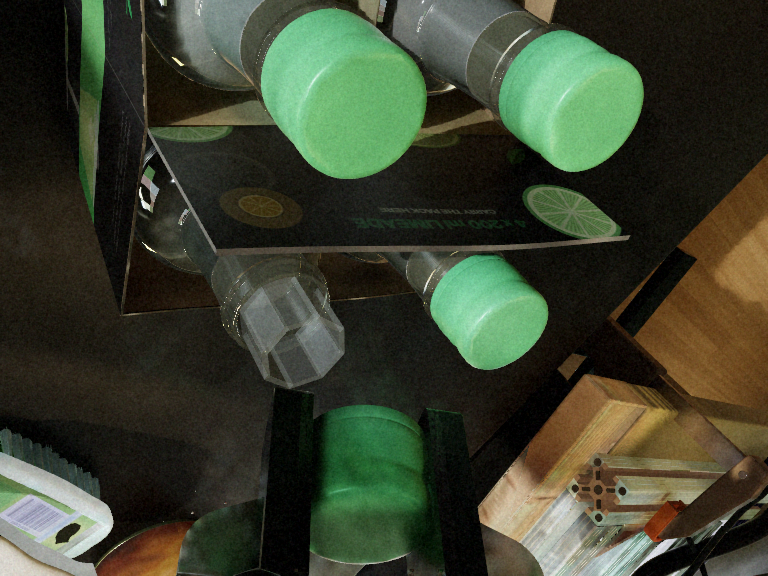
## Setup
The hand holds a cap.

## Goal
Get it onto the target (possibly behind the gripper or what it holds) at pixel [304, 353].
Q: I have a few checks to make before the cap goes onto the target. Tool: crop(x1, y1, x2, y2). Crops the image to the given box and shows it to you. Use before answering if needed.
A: crop(140, 186, 530, 576)
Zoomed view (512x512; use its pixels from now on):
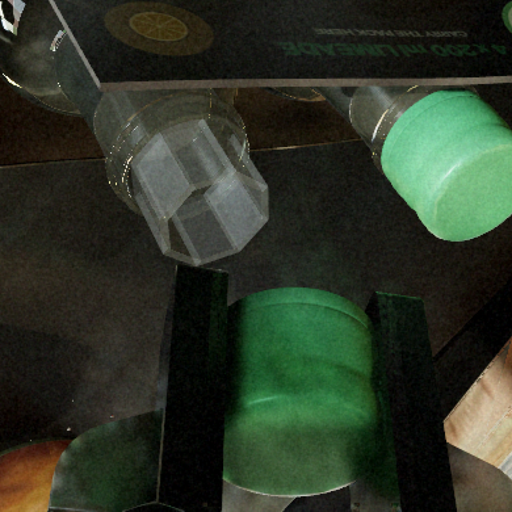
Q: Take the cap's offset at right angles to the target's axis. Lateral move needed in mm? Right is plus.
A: -1 mm
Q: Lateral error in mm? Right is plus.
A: 1 mm
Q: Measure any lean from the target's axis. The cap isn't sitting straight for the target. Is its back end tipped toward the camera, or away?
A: Toward
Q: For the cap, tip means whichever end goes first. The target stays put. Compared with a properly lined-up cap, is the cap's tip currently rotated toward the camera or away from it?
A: The tip is rotated 8° away from the camera.
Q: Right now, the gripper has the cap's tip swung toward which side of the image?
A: Right
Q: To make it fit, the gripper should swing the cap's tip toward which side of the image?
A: Left
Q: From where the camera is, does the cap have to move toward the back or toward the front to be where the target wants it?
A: front
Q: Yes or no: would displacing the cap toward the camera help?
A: Yes
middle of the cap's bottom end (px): (292,340)
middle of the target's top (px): (215,220)
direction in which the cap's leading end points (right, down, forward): [-0.04, -0.65, 0.76]
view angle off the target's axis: 48°
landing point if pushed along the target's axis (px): (227,229)
